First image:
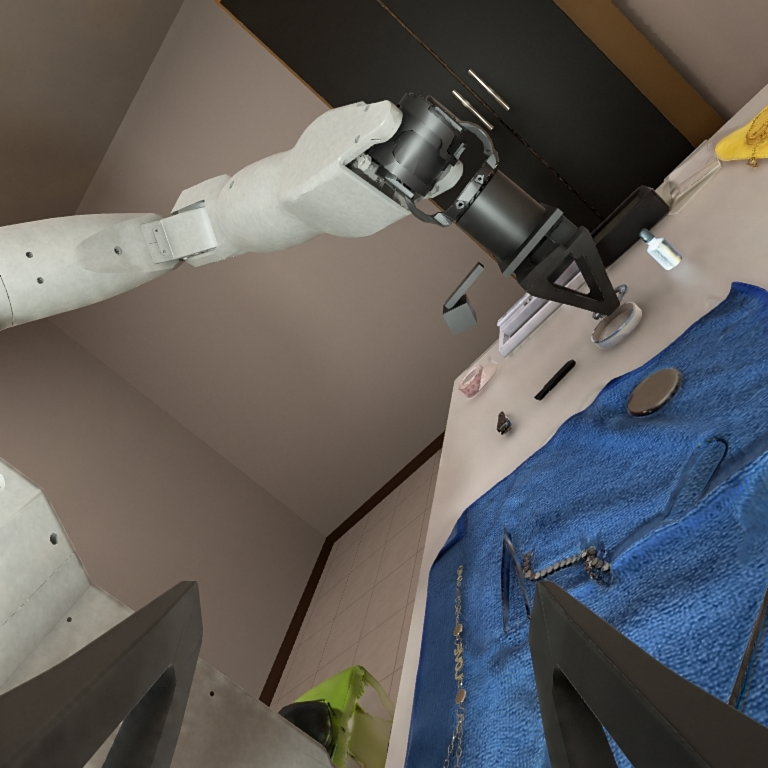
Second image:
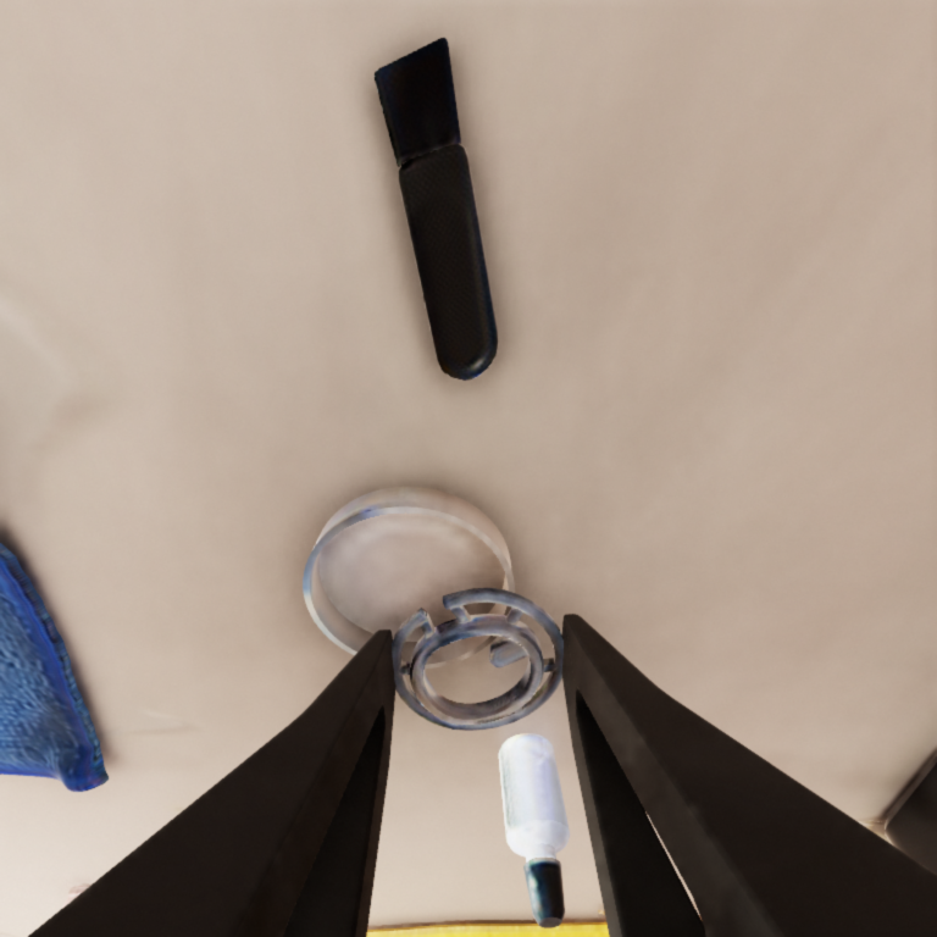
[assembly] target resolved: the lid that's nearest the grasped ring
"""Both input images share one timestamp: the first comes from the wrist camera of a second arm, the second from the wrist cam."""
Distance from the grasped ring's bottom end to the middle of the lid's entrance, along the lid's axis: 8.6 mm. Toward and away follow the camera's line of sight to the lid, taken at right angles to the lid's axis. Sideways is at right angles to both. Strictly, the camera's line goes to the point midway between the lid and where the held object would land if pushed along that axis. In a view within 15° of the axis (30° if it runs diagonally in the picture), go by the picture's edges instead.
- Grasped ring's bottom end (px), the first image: (611,303)
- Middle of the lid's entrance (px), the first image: (612,322)
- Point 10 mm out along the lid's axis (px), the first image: (604,314)
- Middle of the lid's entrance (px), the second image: (409,596)
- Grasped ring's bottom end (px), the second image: (474,659)
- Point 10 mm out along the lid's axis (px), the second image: (405,629)
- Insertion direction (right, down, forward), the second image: [-0.01, -0.47, 0.88]
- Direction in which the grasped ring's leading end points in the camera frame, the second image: [-0.01, -0.41, 0.91]
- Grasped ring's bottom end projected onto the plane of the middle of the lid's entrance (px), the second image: (473,629)
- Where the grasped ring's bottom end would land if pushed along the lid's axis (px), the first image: (617,309)
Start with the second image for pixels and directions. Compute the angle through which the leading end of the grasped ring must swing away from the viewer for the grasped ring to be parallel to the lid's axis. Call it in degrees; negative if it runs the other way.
-4
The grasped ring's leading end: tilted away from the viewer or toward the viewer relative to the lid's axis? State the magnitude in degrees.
Away, 4 degrees
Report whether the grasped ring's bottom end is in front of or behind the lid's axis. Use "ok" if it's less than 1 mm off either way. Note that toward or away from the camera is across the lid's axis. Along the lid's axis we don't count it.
Behind
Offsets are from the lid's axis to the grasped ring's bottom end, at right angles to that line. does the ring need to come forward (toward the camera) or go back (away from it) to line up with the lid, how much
forward, 9.5 mm
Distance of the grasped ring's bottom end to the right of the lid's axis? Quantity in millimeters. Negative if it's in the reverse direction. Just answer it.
15.2
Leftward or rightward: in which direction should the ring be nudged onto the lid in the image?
Leftward
